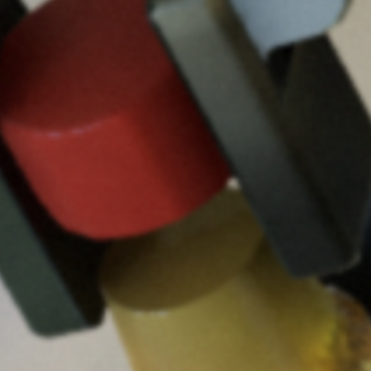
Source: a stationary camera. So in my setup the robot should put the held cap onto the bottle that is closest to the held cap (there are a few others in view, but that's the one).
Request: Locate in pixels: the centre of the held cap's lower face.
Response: (153, 155)
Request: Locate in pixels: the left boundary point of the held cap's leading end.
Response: (48, 213)
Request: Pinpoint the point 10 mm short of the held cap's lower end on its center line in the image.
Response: (112, 81)
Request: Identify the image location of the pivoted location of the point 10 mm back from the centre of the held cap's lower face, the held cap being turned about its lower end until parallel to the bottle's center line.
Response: (113, 82)
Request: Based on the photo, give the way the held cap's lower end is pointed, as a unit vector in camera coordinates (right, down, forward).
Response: [0.39, 0.70, 0.60]
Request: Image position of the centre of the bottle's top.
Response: (182, 248)
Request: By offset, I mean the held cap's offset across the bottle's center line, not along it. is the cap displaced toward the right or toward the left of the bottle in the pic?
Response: toward the right
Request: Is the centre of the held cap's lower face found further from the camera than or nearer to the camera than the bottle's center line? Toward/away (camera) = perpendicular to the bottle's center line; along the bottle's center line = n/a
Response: further
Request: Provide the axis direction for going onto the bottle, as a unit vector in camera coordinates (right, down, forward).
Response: [0.38, 0.69, 0.61]
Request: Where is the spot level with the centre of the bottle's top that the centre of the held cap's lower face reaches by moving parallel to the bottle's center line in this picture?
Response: (191, 225)
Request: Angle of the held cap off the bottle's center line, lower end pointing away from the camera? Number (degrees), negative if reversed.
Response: -1
